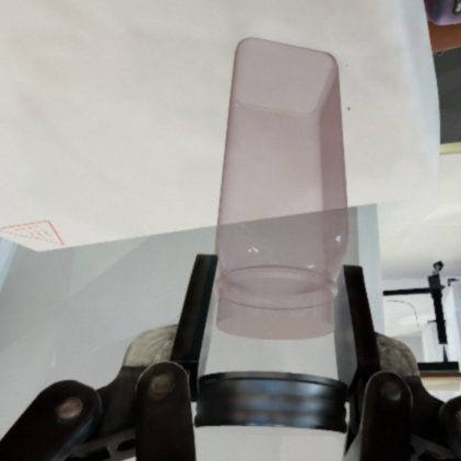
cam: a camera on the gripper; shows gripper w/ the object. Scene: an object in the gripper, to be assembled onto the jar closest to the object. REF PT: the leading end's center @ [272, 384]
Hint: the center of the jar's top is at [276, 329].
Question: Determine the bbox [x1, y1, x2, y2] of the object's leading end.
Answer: [196, 370, 347, 395]
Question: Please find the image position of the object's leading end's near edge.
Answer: [273, 371]
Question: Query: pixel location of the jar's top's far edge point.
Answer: [275, 340]
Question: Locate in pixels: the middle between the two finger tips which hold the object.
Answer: [278, 276]
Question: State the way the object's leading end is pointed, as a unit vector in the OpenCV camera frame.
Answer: [0.03, -0.84, 0.55]
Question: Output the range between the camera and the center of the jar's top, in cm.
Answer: 13.8 cm
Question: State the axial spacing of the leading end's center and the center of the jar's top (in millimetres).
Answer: 15.9 mm
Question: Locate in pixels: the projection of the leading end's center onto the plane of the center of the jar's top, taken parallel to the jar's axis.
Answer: [276, 328]
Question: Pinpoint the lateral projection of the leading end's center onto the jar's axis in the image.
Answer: [272, 384]
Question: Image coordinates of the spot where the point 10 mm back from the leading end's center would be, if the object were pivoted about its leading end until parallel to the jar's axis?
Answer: [270, 423]
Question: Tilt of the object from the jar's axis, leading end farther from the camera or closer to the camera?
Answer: farther
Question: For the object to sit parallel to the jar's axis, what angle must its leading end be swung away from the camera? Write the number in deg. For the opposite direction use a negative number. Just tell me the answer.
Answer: -3
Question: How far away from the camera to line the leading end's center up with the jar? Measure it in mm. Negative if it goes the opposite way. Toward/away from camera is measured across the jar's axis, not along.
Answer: 0.6
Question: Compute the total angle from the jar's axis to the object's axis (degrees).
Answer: 3 degrees
